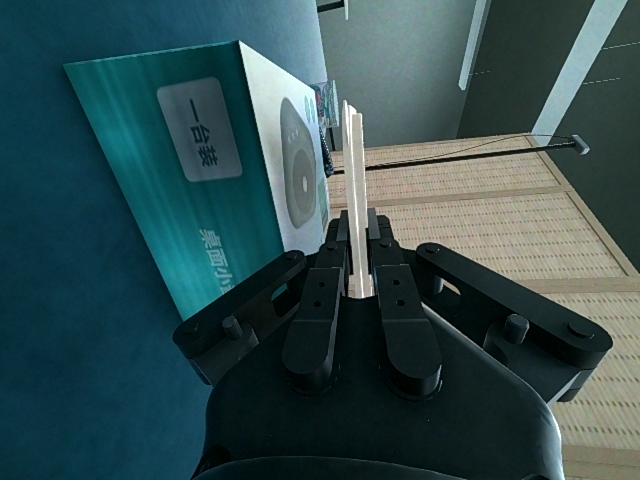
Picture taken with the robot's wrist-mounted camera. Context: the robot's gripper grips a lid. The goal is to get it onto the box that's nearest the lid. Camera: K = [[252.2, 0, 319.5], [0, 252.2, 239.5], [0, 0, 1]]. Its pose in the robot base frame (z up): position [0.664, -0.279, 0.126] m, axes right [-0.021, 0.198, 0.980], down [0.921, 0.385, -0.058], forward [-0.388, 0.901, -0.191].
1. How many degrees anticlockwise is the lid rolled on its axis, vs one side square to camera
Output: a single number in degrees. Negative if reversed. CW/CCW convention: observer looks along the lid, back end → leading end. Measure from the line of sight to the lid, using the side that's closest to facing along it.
16

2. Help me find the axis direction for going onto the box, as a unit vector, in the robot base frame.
[0.00, 0.00, -1.00]

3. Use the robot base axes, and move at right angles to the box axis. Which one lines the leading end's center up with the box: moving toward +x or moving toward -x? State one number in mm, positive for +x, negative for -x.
4.5
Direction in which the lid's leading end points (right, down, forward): [-0.98, 0.06, 0.19]
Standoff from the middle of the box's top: 34.7 mm

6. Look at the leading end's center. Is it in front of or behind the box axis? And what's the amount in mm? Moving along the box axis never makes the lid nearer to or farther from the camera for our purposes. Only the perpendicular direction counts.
Unclear from this view: probably between 6.0 mm behind and 22.0 mm behind. A closer look or another angle would help.
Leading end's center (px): (355, 194)
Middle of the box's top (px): (311, 194)
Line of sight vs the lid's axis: 88 degrees
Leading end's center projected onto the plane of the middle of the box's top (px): (314, 198)
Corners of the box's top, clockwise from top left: (238, 39), (313, 86), (333, 241), (307, 353)
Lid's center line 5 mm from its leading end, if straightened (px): (361, 194)

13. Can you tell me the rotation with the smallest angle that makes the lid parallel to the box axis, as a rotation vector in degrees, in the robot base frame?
[0, 0, 0]
